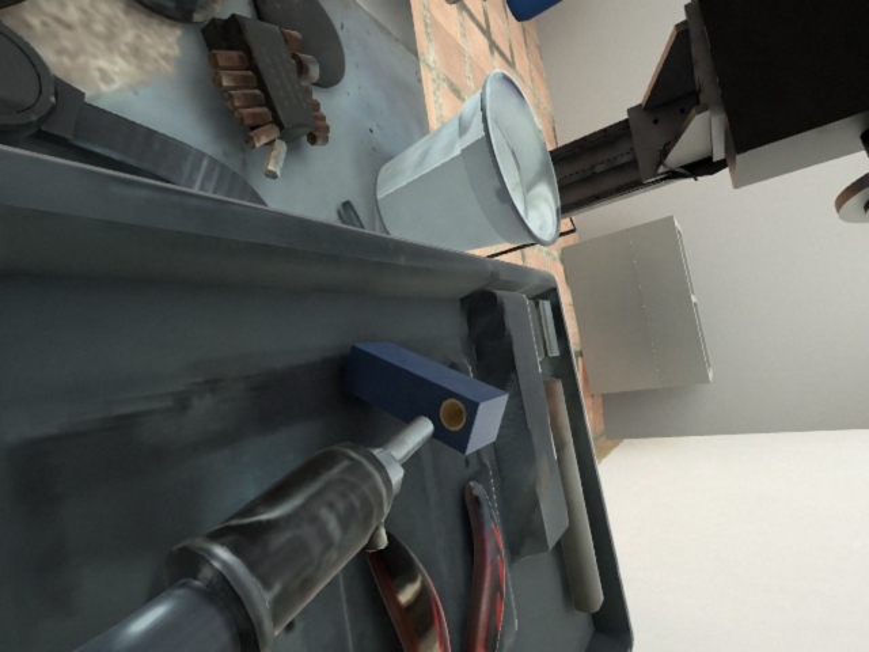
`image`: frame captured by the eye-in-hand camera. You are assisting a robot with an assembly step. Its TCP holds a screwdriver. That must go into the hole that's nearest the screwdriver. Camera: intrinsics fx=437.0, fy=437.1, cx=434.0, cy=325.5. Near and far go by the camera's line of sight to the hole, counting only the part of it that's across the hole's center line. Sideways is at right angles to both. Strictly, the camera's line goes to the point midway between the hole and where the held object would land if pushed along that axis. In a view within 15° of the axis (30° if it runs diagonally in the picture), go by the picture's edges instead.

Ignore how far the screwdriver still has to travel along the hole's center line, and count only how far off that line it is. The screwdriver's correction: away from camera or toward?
Toward the camera.
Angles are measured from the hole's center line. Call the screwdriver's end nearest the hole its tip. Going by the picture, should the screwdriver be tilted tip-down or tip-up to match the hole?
tip-down
